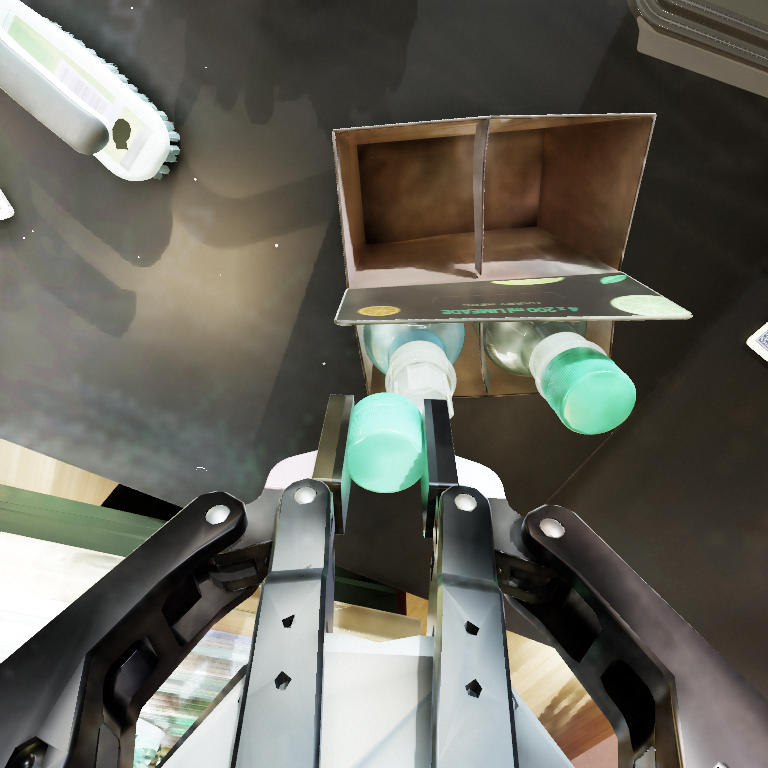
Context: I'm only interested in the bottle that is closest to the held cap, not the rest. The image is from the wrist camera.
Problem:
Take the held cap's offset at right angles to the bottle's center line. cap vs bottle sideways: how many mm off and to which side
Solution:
13.2 mm, left
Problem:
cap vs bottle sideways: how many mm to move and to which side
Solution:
13.2 mm, right
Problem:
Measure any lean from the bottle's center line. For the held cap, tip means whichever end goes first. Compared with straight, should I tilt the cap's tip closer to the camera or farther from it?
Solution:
Farther from the camera.
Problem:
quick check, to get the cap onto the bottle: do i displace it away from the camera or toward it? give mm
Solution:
toward the camera, 1.9 mm
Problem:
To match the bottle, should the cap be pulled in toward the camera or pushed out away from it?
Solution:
Pulled in
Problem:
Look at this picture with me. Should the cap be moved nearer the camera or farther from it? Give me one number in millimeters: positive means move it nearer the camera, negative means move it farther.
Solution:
+1.9 mm
